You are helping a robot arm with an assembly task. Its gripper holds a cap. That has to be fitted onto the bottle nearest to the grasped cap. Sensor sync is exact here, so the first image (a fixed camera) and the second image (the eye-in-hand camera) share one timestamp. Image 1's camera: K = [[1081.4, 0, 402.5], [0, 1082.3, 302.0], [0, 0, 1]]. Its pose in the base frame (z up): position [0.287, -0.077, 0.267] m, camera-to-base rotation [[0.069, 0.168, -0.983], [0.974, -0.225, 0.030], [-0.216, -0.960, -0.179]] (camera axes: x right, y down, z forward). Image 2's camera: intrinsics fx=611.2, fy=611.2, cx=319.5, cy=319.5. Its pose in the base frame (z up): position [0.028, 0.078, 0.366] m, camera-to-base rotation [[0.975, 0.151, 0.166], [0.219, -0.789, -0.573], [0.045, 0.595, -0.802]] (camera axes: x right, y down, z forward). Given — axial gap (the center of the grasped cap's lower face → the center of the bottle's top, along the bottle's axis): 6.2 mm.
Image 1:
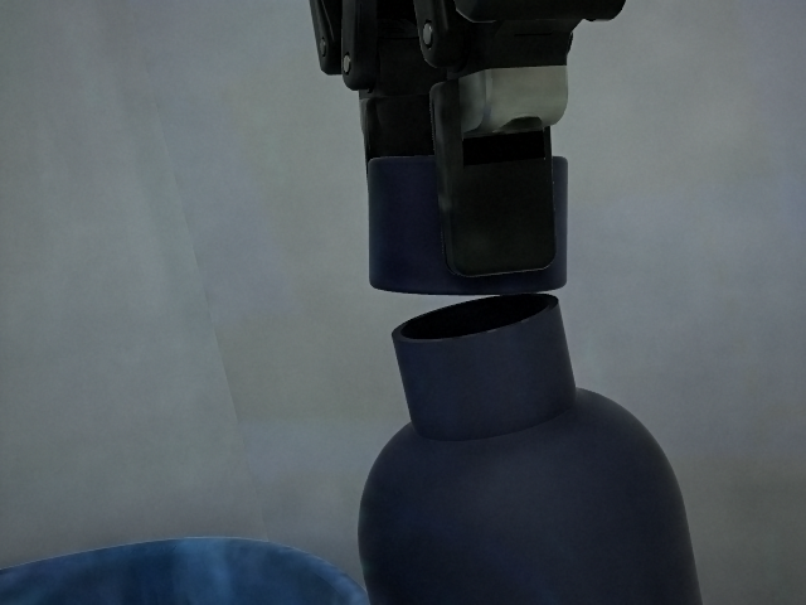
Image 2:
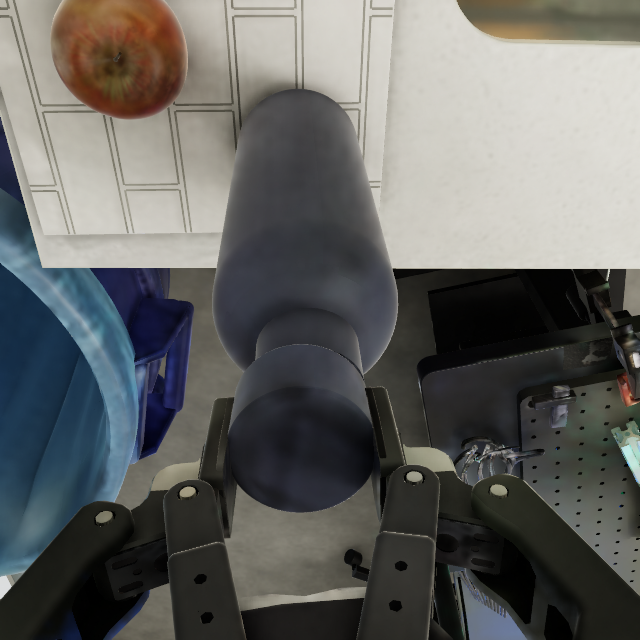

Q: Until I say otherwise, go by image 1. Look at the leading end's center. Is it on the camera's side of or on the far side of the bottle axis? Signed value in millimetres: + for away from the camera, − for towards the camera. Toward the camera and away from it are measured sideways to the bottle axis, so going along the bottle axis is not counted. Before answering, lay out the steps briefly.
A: Image 1: leading end at [467, 285], bottle at [474, 316]
Image 2: leading end at [301, 402], bottle at [309, 390]
Let g be the gap along the axis, d the offset away from image 1's camera, and s the offset to the right in image 1
s ≈ -0.1 mm
In image 1 it looks 6.7 mm out along the axis: 0.98 g + 0.21 d = 6.7
In image 2 it looks -2.8 mm across the axis (right is positive): -0.94 d + 0.33 s = -2.8
Solving: g = 6.2 mm, d = 2.9 mm
Answer: +2.9
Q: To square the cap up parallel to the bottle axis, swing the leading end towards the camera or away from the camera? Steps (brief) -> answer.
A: If it were straight, the cap would be seen about 80° from end-on
It's seen about 85° from end-on
Its rear end leans 85 - 80 = 5° away from the camera, so its leading end points towards the camera
Answer: away
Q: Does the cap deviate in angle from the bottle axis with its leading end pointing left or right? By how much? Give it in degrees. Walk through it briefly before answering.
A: Leading end at [467, 285]
10 mm back along its center line: [467, 239]
If it were straight, that would be at [457, 240]
The difference has a component of 9.7 px right
At about 4.68 px/mm, that's 9.7 / 4.68 = 2.1 mm
Its rear end leans asin(2.1 / 10) = 12° that way, so its leading end points left
Answer: 12 degrees left
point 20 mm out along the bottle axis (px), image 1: [454, 225]
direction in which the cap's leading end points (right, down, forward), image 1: [0.01, 0.99, 0.11]
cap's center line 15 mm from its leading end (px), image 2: [301, 429]
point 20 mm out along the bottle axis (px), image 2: [311, 436]
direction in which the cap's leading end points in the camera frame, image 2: [-0.03, -0.40, 0.91]
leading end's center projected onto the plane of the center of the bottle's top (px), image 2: [301, 389]
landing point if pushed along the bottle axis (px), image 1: [473, 313]
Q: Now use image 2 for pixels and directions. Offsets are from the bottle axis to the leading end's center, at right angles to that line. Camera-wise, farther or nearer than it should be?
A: Nearer
